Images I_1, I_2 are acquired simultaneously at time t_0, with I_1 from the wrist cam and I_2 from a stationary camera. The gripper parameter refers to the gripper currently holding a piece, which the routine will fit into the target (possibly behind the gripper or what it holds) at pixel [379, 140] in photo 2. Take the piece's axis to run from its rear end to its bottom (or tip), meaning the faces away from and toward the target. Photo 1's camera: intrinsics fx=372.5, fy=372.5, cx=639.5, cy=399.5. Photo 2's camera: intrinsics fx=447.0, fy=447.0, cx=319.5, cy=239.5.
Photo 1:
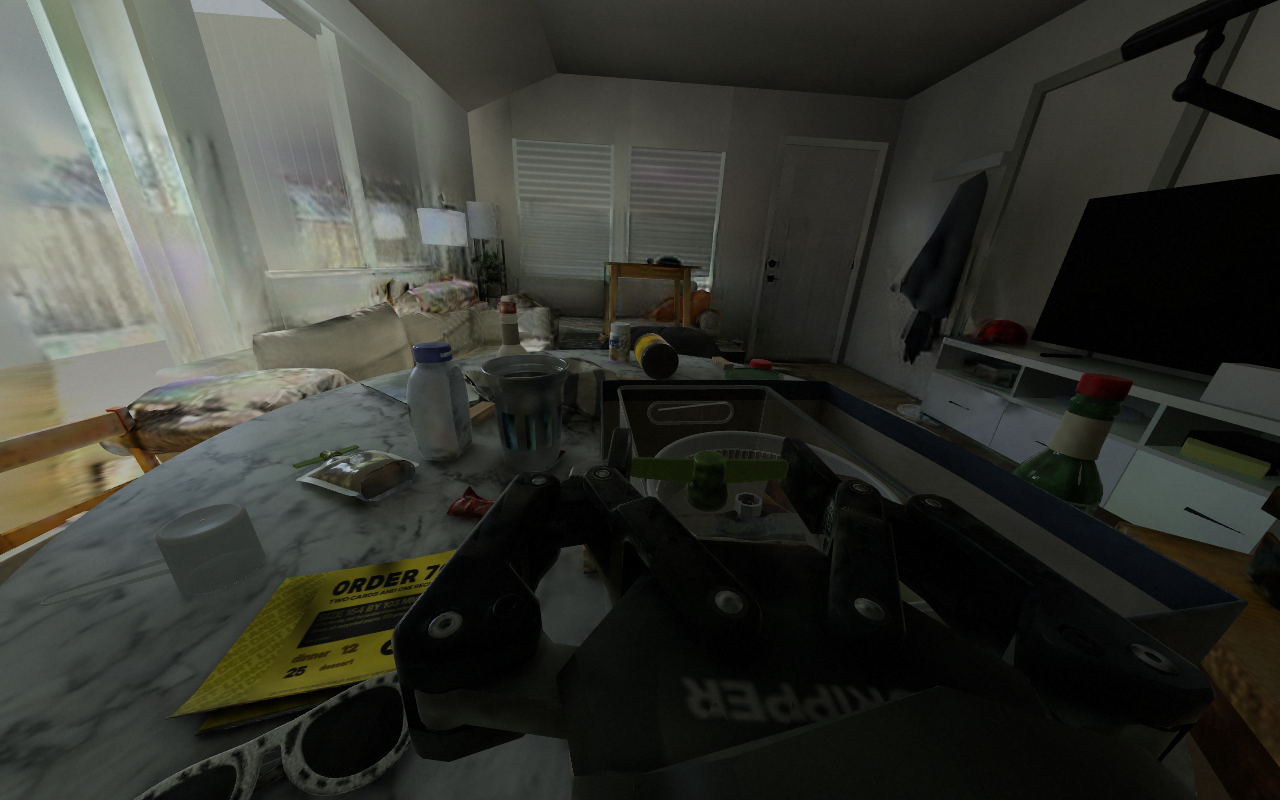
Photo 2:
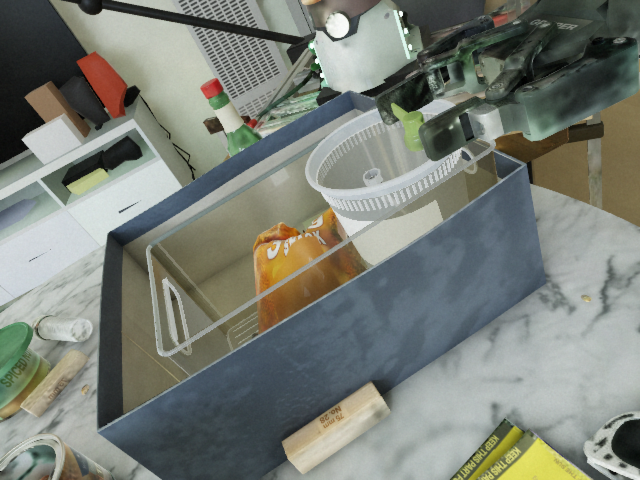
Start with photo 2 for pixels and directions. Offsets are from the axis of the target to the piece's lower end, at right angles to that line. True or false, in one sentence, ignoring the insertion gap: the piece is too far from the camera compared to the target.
False, it is not too far from the camera.
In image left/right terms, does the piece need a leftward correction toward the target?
Yes
